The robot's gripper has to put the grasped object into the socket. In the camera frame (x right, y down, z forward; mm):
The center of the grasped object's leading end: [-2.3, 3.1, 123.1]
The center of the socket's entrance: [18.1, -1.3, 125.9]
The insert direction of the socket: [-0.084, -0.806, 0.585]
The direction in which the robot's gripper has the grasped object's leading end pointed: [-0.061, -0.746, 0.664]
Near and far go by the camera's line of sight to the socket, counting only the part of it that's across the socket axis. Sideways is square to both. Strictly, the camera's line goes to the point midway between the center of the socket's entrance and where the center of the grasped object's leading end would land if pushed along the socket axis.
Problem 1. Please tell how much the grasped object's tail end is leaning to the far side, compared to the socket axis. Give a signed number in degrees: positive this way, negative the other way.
-6

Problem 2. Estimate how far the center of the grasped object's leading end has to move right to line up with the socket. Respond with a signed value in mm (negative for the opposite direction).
20.6

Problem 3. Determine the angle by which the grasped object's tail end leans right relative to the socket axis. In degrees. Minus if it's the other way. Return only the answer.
0
